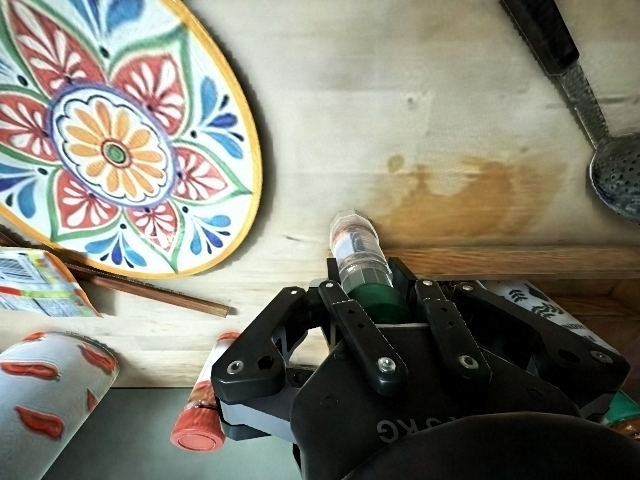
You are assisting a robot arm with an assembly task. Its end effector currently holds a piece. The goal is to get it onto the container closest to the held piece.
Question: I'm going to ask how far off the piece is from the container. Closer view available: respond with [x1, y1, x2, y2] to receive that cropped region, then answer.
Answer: [330, 260, 430, 360]
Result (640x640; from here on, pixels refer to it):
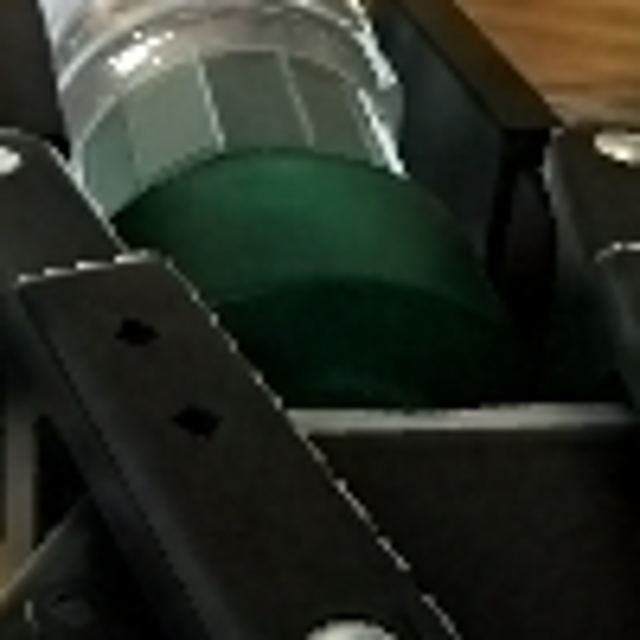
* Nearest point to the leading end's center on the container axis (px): [273, 324]
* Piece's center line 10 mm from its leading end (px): [289, 392]
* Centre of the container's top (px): [257, 268]
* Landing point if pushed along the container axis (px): [251, 252]
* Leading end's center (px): [267, 308]

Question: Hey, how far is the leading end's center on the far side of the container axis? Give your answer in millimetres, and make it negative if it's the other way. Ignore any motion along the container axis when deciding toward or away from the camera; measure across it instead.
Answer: -2

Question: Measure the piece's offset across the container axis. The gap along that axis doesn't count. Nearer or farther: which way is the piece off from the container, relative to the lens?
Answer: Nearer
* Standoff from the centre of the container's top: 7 mm

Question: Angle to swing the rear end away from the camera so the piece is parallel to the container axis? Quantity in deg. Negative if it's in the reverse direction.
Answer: -1
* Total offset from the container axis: 2 mm
